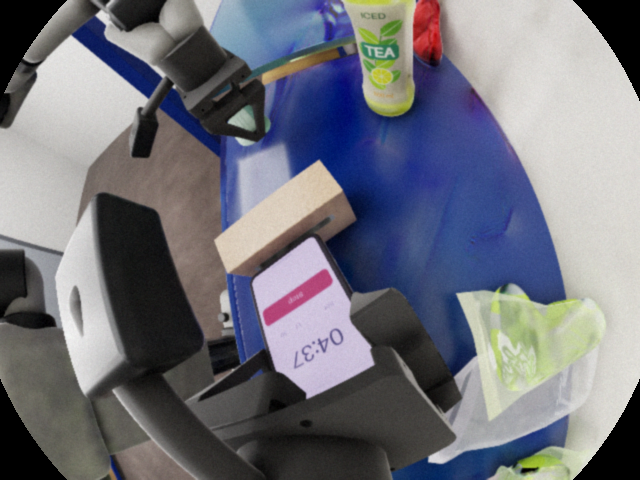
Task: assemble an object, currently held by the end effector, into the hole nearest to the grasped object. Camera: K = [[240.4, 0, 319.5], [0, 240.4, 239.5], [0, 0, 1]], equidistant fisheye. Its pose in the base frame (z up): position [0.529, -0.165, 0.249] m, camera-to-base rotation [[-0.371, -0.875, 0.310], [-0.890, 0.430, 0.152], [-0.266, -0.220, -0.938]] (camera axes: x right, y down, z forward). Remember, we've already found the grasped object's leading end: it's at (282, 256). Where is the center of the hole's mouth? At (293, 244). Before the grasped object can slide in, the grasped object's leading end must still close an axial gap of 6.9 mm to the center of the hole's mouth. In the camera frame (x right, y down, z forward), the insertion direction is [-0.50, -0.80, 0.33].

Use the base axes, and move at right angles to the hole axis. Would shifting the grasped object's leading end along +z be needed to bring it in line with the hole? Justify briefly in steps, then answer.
Move right ≈ 14.8 mm, along [0.15, -0.96, -0.25]
Move to the far side ≈ 4.1 mm, along [-0.04, 0.25, -0.97]
z: 14.8 × -0.25 + 4.1 × -0.97 = -7.7 mm
So: no
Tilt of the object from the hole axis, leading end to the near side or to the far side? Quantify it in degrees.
far side, 24 degrees
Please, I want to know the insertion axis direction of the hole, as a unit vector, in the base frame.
[0.99, 0.16, 0.00]
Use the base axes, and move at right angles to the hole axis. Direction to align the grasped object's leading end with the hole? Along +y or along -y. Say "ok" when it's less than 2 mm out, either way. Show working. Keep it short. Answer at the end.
Move right ≈ 14.8 mm, along [0.15, -0.96, -0.25]
Move to the far side ≈ 4.1 mm, along [-0.04, 0.25, -0.97]
y: 14.8 × -0.96 + 4.1 × 0.25 = -13.2 mm
So: -y
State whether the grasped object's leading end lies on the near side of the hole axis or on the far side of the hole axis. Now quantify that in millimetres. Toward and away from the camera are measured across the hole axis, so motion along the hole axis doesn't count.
Hard to tell from this view: probably between 7.0 mm to the near side and 4.0 mm to the far side. I'd look again from closer, or from another side.
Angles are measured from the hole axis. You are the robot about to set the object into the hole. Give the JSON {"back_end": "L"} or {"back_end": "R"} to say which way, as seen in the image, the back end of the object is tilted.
{"back_end": "L"}
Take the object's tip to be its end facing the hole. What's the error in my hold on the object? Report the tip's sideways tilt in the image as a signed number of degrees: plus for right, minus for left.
5°
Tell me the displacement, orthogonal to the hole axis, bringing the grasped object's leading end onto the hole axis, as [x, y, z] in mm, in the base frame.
[2.1, -13.1, -7.6]
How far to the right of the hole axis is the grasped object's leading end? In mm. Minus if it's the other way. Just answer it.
-14.8
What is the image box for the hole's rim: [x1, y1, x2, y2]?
[256, 216, 332, 269]
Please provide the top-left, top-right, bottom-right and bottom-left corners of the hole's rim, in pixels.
(256, 267), (328, 216), (332, 220), (262, 269)
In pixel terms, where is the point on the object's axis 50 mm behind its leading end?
(299, 301)
